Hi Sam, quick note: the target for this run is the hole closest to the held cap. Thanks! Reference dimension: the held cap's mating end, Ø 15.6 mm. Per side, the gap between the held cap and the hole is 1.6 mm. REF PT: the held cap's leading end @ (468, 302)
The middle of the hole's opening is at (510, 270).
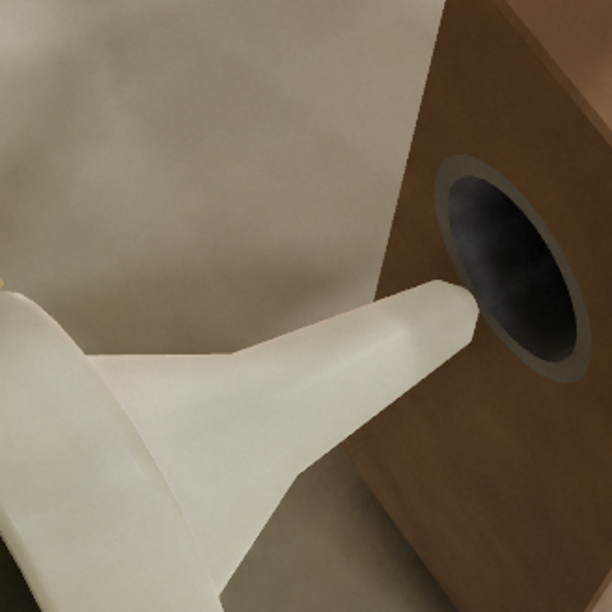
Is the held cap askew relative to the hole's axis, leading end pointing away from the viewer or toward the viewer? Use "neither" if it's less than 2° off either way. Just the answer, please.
neither
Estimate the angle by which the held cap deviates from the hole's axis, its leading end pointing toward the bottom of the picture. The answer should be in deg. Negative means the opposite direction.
1
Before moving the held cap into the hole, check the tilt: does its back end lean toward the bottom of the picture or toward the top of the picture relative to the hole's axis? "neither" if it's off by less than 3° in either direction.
neither
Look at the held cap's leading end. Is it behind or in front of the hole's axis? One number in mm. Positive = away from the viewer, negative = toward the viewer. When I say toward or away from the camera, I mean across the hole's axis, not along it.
4
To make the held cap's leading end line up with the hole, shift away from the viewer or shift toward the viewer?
Toward
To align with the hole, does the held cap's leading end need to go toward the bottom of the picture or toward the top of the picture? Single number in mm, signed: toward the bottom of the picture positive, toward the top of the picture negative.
-1
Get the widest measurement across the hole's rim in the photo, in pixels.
210 px
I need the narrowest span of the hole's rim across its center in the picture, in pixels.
84 px
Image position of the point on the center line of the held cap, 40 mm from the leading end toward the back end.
(80, 516)
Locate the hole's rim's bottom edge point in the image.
(564, 361)
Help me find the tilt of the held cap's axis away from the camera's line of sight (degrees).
67°
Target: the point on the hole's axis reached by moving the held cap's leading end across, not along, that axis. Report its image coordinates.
(479, 288)
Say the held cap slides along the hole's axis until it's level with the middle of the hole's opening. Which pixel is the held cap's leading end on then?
(499, 284)
